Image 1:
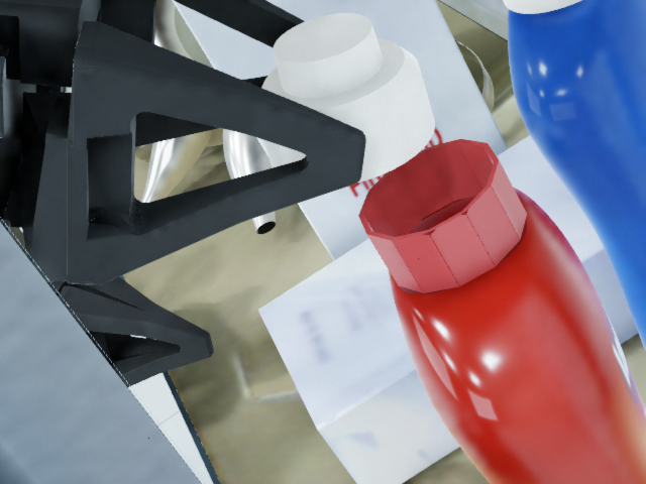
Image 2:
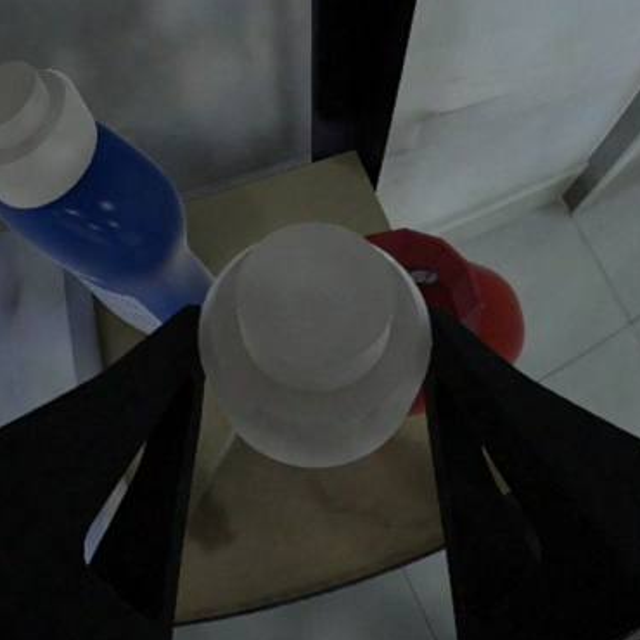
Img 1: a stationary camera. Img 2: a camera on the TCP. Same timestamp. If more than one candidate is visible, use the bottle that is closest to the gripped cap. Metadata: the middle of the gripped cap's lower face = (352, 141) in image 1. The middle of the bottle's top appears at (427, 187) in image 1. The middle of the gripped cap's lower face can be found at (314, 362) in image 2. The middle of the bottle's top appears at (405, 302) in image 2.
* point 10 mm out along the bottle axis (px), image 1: (411, 159)
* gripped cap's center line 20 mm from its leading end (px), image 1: (334, 79)
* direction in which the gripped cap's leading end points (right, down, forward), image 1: [0.25, 0.80, 0.55]
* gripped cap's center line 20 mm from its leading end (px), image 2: (314, 323)
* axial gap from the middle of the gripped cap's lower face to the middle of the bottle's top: 10 mm
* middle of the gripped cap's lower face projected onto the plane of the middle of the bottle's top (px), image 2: (314, 368)
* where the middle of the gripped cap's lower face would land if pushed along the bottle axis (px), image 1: (368, 168)
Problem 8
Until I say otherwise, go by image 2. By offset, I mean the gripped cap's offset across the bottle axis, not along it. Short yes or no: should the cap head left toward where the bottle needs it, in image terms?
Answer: No
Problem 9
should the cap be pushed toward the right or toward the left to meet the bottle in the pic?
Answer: toward the right
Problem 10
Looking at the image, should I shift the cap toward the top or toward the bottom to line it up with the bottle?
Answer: Shift it toward the top of the image.
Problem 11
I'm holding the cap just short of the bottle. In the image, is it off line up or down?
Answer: down
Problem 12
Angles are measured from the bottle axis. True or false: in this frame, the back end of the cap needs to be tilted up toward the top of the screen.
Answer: False
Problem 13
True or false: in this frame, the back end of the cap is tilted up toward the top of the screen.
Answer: True
